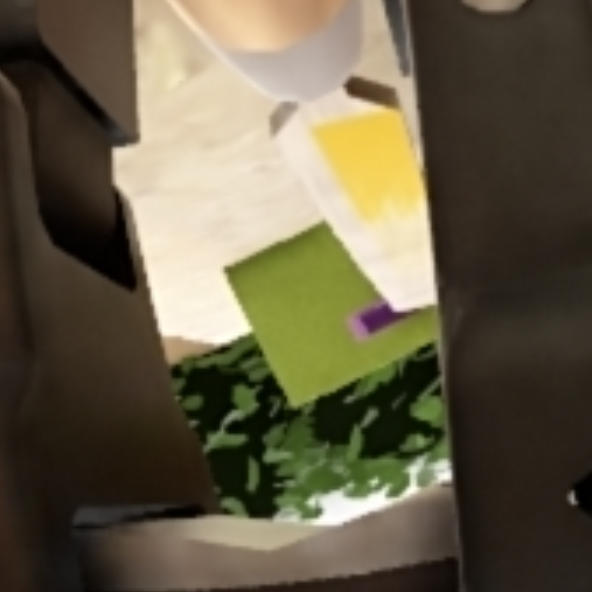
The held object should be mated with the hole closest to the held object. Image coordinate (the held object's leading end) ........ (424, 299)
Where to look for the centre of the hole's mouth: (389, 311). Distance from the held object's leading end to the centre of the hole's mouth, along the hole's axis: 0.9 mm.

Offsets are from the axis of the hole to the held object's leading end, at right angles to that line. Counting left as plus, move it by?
13 mm

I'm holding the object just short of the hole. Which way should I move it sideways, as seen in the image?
Left.

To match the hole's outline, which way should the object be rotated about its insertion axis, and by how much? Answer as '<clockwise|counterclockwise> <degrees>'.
counterclockwise 16

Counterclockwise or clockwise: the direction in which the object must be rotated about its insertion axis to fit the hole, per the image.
counterclockwise

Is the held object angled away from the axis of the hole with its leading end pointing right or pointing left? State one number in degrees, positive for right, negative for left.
3

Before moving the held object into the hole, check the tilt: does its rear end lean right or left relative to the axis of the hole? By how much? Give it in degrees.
Left, 3°

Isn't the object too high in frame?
Yes

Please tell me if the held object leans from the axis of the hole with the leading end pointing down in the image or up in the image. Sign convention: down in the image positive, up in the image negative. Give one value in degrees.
10

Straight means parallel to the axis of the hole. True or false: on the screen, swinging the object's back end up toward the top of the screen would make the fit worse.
True
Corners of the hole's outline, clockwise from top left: (351, 317), (415, 284), (427, 304), (362, 337)
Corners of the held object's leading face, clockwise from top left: (393, 299), (452, 286), (455, 298), (396, 312)
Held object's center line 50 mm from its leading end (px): (409, 269)
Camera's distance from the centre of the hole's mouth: 29.8 cm
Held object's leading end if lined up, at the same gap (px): (388, 311)
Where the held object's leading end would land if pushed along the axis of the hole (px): (424, 299)
